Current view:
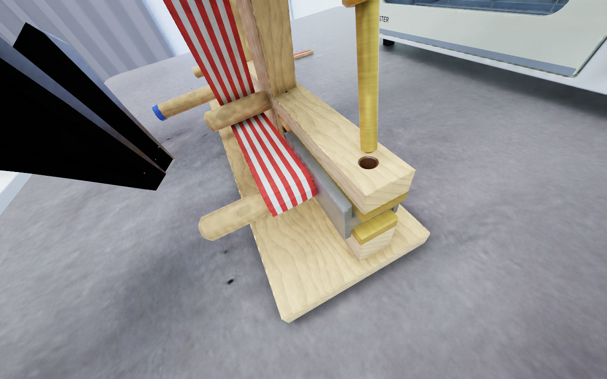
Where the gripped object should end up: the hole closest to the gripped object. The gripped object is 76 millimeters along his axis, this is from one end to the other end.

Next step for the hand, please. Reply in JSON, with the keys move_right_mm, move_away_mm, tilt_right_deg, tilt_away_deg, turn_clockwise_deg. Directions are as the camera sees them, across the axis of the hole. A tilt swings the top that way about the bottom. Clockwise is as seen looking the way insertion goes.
{"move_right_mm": 0.2, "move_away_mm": 0.0, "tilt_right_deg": 5, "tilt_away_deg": -13, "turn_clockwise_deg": 0}
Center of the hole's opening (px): (368, 162)
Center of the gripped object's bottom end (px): (368, 151)
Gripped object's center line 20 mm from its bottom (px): (368, 94)
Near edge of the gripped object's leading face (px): (368, 155)
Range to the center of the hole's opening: 8.3 cm
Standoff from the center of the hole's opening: 5 mm
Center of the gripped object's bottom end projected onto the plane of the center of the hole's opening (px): (367, 162)
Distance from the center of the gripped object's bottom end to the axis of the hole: 0 mm
